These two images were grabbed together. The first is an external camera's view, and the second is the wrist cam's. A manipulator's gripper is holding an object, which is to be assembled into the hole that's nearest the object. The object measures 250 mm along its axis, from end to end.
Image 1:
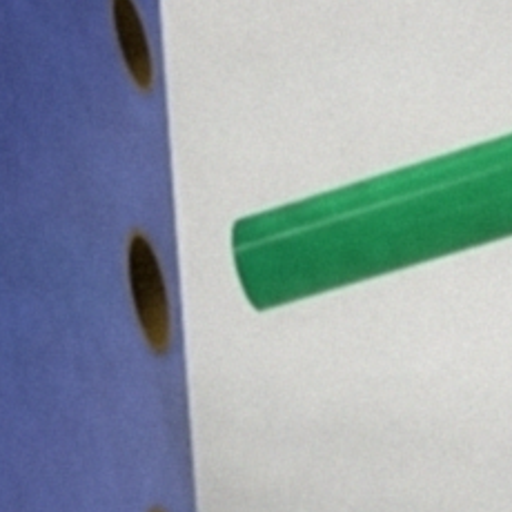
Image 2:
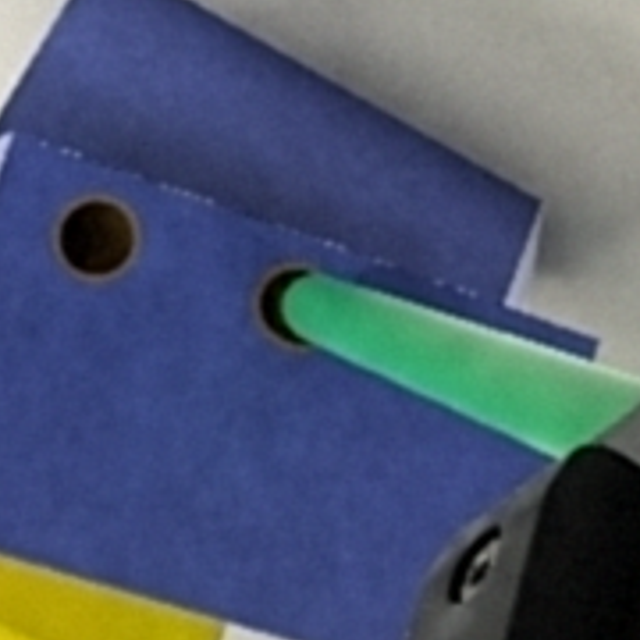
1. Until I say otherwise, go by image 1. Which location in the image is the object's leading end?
(250, 265)

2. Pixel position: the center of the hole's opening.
(148, 291)

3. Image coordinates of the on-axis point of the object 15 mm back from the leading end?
(411, 218)

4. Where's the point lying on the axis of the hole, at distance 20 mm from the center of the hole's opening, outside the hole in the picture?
(366, 239)

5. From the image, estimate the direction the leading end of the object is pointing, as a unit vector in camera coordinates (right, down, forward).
[-0.93, 0.24, 0.28]

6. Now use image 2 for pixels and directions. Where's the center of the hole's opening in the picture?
(299, 307)

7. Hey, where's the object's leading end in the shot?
(317, 307)

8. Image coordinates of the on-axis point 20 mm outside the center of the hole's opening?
(341, 308)

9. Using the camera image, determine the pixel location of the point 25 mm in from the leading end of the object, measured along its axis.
(368, 328)

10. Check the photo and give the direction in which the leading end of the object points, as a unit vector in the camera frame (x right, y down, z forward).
[-0.30, 0.04, 0.95]

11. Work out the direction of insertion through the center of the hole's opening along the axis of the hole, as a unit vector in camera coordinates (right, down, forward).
[-0.33, 0.12, 0.94]

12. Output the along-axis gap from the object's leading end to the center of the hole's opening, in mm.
9

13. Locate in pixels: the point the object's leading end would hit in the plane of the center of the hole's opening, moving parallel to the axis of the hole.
(298, 307)

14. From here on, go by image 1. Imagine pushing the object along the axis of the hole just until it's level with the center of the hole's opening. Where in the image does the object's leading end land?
(148, 289)

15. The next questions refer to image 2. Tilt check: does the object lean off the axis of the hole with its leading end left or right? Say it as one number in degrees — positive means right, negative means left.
1.8

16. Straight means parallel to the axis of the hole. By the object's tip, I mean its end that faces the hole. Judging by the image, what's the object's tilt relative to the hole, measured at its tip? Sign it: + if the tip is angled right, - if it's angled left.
1.8°

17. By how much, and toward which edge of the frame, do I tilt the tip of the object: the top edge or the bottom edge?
4.6° toward the bottom edge

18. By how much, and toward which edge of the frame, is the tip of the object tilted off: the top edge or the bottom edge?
4.6° toward the top edge

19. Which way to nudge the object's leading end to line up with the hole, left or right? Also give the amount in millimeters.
0 mm

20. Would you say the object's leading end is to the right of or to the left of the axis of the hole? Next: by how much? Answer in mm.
0 mm

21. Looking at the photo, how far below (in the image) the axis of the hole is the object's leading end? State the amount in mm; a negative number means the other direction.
0

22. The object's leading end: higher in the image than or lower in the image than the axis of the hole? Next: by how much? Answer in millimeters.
0 mm
